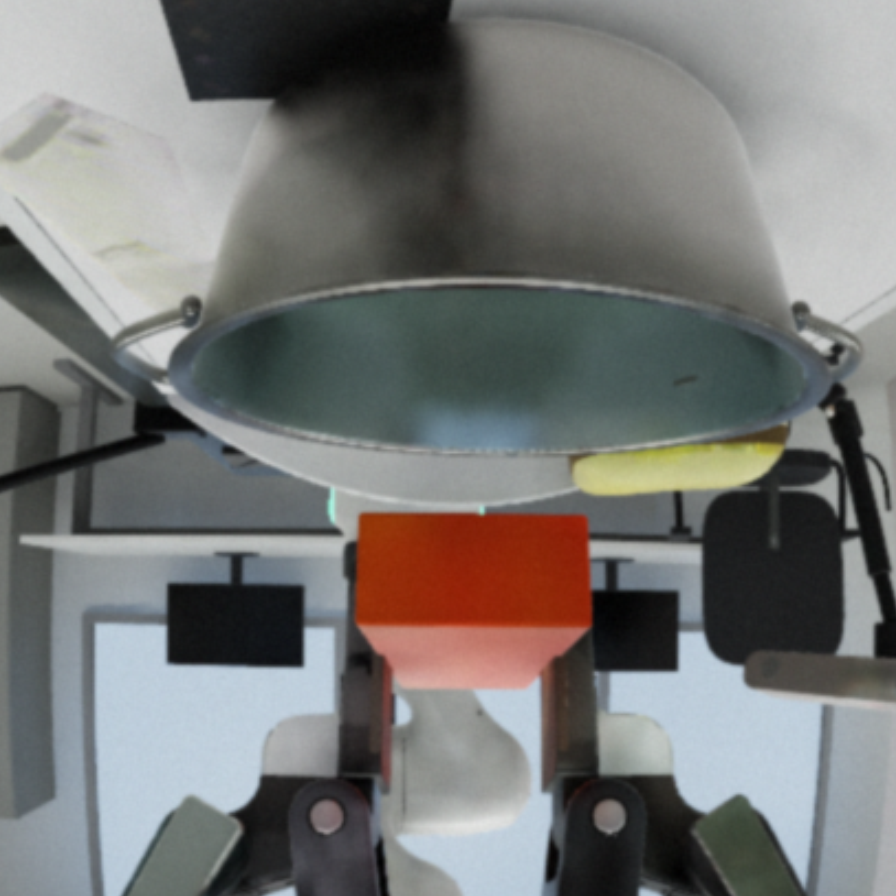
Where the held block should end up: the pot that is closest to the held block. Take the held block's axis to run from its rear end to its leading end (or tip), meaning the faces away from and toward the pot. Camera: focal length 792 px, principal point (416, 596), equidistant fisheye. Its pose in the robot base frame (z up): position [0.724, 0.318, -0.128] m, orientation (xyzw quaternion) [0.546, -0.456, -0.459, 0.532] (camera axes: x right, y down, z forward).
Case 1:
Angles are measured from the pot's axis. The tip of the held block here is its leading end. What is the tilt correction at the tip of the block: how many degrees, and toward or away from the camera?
11° toward the camera
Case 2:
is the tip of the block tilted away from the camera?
yes
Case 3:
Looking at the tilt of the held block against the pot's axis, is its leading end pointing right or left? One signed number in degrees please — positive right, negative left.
-1
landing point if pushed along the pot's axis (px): (468, 388)
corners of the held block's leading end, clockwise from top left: (358, 510), (588, 513), (526, 627), (400, 626)
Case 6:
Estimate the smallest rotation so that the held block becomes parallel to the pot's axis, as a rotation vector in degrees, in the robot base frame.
[2, -11, 0]
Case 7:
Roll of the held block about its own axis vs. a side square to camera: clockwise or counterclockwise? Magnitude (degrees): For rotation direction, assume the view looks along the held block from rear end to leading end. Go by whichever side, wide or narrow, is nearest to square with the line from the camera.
1° clockwise
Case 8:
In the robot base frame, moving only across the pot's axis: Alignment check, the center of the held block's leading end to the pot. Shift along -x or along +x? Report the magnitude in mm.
5.4 mm -x
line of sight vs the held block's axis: 77°
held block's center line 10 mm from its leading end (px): (466, 641)
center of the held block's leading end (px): (467, 586)
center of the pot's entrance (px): (498, 398)
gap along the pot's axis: 36.4 mm
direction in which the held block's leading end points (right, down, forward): [0.02, -0.98, 0.20]
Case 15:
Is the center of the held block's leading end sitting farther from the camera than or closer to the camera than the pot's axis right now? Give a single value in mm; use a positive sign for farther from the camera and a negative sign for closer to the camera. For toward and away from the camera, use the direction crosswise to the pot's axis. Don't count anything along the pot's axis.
-7.0
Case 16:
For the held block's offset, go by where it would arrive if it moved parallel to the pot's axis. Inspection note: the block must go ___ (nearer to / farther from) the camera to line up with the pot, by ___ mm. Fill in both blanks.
Farther from, 7.0 mm
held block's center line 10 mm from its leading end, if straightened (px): (466, 642)
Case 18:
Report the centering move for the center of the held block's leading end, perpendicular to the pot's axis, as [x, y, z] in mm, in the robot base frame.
[-5.4, -7.0, 0.0]
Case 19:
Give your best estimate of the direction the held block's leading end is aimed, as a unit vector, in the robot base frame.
[-0.19, -0.04, -0.98]
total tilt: 11°
